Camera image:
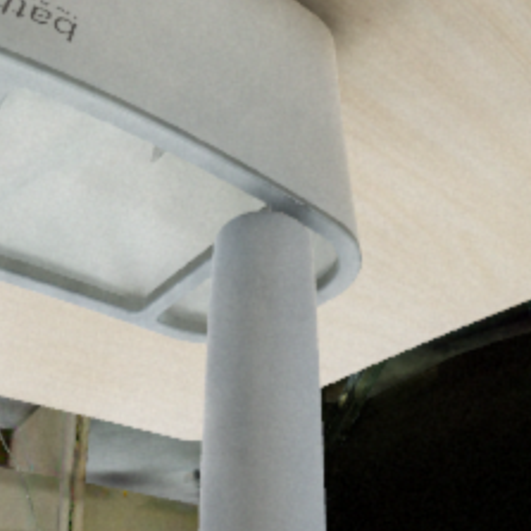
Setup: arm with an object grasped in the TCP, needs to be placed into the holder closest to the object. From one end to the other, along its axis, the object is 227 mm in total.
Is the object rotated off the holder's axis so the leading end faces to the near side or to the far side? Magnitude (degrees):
far side, 7°
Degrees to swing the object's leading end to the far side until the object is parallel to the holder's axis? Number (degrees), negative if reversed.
-7
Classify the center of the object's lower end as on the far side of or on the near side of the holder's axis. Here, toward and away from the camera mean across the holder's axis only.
near side
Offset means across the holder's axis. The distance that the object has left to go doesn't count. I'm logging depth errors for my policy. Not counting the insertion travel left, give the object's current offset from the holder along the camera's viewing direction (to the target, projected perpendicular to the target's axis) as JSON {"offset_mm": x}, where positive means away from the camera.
{"offset_mm": -31}
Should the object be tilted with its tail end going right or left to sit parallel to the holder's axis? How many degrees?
0°
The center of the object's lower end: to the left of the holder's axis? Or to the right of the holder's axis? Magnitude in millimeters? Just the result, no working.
right, 3 mm
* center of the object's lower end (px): (263, 242)
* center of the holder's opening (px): (252, 293)
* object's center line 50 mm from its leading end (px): (262, 410)
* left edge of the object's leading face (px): (214, 242)
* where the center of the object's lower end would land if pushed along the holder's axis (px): (263, 228)
